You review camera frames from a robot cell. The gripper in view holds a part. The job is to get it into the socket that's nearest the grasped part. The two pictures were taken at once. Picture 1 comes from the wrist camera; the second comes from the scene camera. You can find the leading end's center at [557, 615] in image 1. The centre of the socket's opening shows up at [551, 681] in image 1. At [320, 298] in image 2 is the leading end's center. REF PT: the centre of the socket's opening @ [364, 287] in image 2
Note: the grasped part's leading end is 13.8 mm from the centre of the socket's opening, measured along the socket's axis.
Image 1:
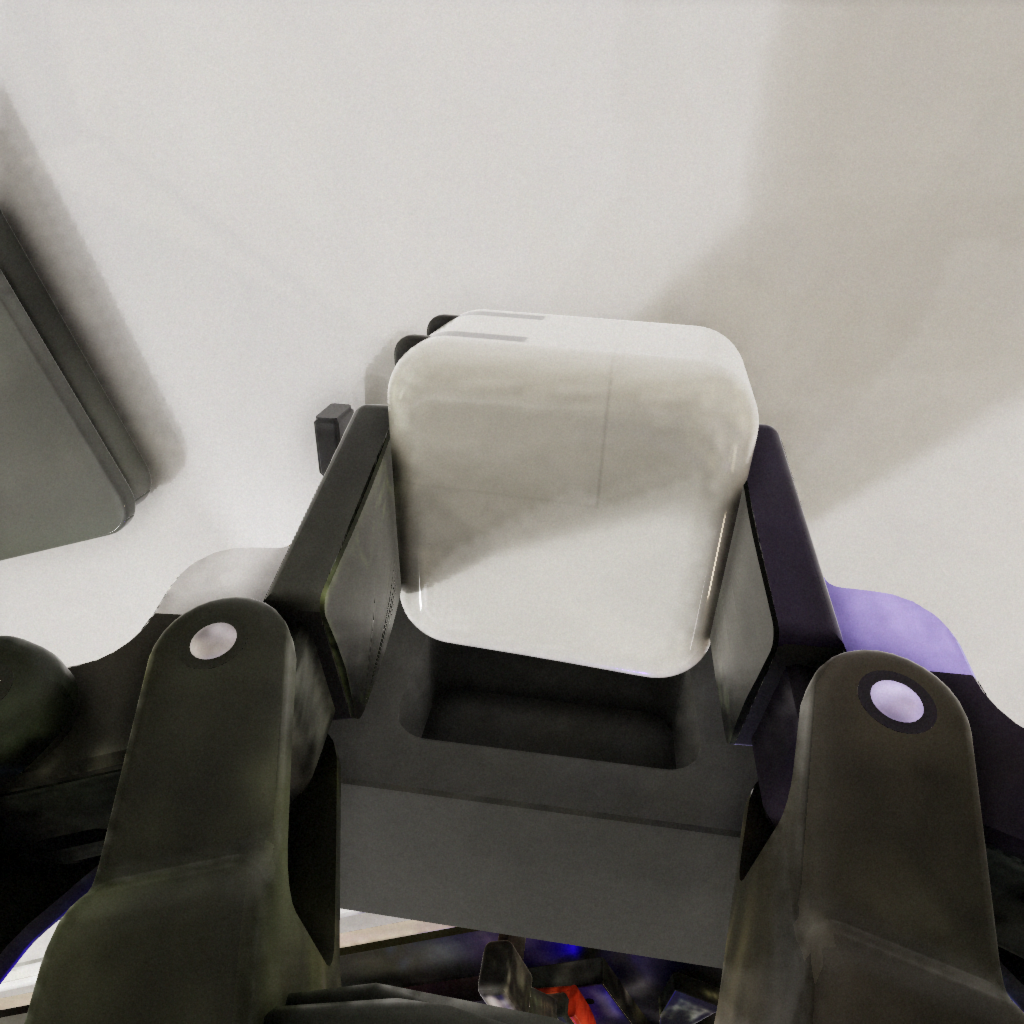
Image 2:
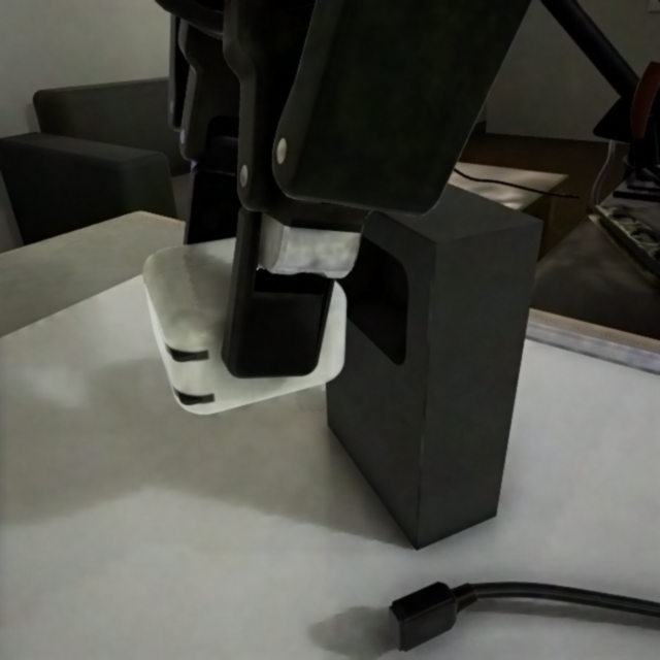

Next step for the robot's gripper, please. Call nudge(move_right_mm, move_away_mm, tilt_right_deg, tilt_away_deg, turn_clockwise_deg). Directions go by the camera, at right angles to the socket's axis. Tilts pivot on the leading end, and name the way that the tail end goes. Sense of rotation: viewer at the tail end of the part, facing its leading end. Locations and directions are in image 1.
nudge(-0.1, -0.2, 0, 1, -5)
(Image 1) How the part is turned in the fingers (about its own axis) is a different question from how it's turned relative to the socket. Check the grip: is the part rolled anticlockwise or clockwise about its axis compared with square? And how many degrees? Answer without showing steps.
clockwise, 7 deg
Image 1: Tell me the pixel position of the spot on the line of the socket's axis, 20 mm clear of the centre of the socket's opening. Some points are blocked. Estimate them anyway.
[558, 584]
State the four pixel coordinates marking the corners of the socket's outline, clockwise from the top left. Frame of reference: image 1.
[435, 612], [685, 639], [705, 774], [387, 733]
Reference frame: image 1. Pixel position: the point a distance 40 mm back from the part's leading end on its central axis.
[576, 372]
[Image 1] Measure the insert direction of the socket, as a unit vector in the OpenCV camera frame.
[-0.03, 0.88, 0.47]
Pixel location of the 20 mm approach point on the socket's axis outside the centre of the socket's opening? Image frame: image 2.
[300, 302]
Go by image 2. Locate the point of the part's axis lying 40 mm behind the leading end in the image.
[178, 328]
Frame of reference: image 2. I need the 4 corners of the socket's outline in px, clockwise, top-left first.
[329, 213], [409, 266], [405, 373], [332, 303]
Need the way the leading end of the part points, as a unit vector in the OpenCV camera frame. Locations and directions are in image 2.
[0.91, -0.21, 0.34]
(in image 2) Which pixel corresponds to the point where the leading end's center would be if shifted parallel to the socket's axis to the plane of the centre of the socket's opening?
[364, 288]
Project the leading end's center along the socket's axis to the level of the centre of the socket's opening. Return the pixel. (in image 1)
[552, 681]
